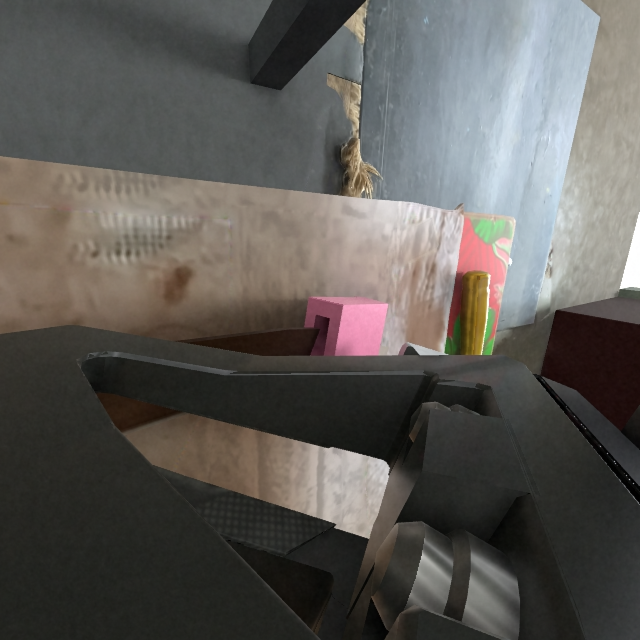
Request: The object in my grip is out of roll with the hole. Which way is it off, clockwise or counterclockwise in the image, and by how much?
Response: Clockwise, by 13°.

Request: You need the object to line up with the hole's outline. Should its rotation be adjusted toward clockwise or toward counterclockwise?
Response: It should be adjusted toward counterclockwise.

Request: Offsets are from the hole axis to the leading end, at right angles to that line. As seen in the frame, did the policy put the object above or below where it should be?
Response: Above

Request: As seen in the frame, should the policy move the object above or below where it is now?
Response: Below

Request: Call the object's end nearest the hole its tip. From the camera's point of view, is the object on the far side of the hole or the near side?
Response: The far side

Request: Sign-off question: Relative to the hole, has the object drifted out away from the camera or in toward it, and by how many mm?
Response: Out away from the camera, 1.5 mm

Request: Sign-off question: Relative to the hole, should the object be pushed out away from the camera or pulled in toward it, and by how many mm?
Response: In toward the camera, 1.5 mm
